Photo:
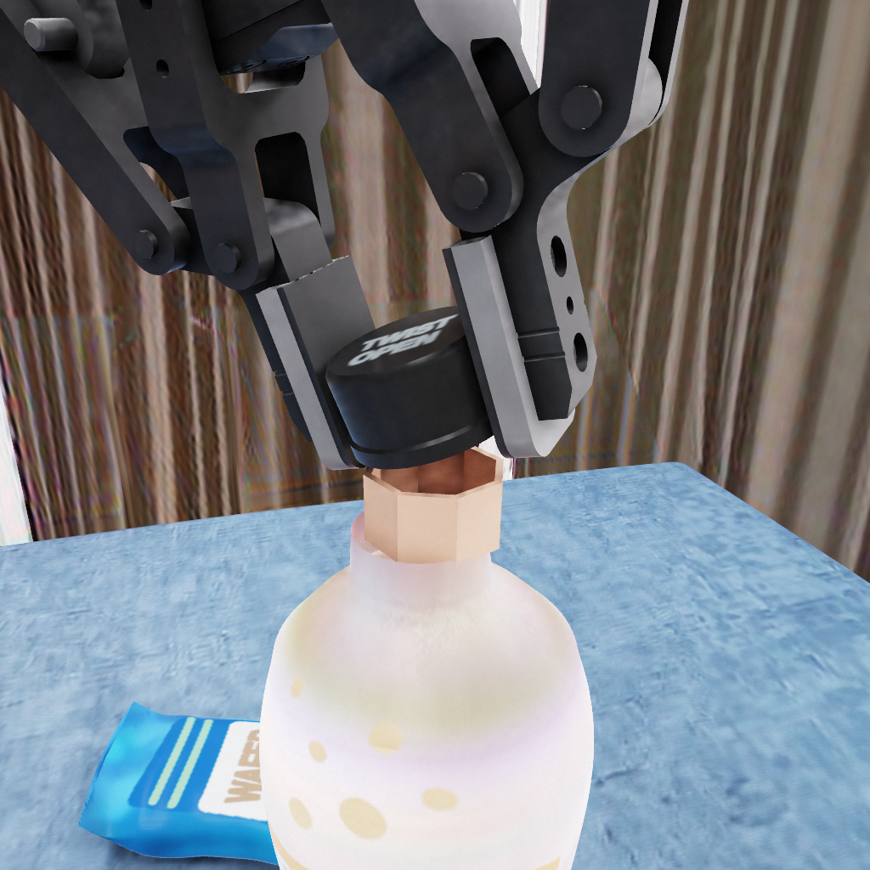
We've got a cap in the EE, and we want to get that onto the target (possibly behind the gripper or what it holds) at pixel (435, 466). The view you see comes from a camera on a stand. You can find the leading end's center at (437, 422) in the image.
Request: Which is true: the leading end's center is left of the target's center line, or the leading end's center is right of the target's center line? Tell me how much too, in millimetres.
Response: 0.2 mm right
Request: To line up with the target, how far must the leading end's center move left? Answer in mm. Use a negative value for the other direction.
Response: 0.2
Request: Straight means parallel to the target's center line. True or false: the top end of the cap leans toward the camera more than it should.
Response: True
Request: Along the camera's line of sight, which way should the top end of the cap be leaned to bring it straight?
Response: Away from the camera
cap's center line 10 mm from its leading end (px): (419, 373)
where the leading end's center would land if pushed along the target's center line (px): (436, 465)
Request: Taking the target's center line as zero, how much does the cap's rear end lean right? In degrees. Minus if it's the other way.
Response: -19
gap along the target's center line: 8.7 mm
